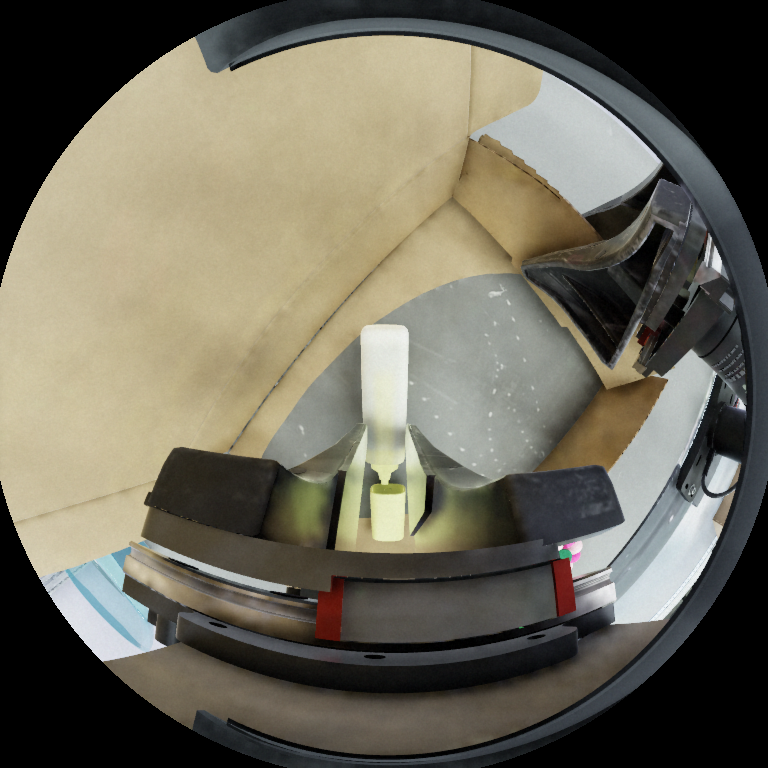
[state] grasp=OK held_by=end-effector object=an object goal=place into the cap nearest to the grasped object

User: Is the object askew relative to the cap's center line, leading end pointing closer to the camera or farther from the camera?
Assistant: farther

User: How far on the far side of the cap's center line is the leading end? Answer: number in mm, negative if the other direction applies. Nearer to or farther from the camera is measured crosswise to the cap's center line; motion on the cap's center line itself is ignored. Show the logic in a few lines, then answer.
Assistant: Leading end at (384,483), cap at (387,488)
Gap along the axis ≈ 7.1 mm
Pushed straight in, it lands at (384,493)
Its miss has a component of 4.3 px closer to the camera
Scale that way ≈ 0.73 px/mm
Offset = 4.3 / 0.73 = 5.9 mm
So: -5.9
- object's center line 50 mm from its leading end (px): (384,417)
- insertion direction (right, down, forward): [0.01, 0.99, 0.13]
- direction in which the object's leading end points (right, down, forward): [0.00, 0.92, 0.40]
